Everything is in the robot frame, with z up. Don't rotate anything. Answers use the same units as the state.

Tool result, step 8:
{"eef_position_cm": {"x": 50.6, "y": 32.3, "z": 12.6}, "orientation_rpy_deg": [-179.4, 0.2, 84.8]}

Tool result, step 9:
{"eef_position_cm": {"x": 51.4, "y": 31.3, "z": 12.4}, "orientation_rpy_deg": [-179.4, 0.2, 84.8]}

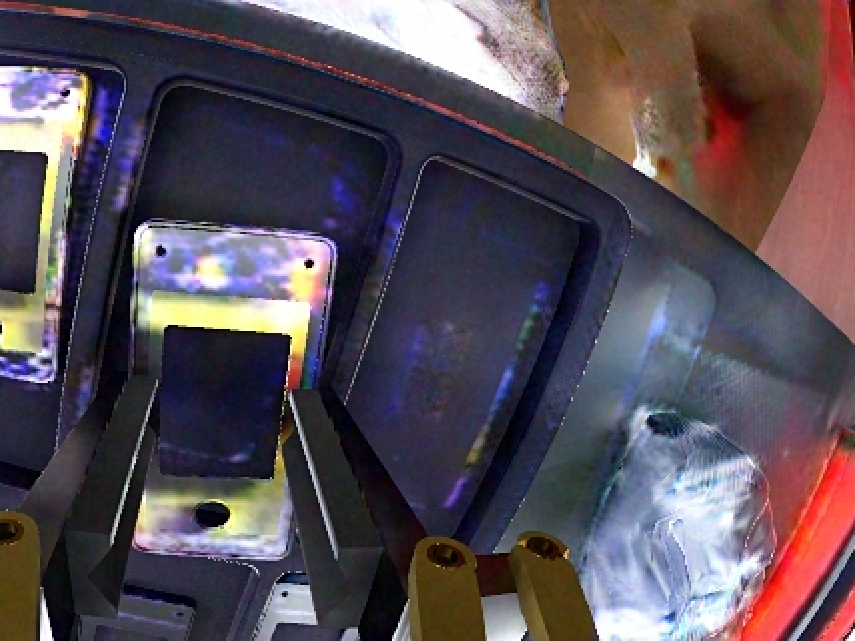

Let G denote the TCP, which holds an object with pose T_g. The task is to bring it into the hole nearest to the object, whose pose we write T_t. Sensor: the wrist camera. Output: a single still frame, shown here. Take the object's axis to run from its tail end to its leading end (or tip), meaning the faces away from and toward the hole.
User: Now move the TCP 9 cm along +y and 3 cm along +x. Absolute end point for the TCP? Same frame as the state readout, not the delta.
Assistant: {"x": 54.4, "y": 40.3, "z": 12.4}

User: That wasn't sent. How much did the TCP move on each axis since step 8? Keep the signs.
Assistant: {"x": 0.8, "y": -1.0, "z": -0.2}
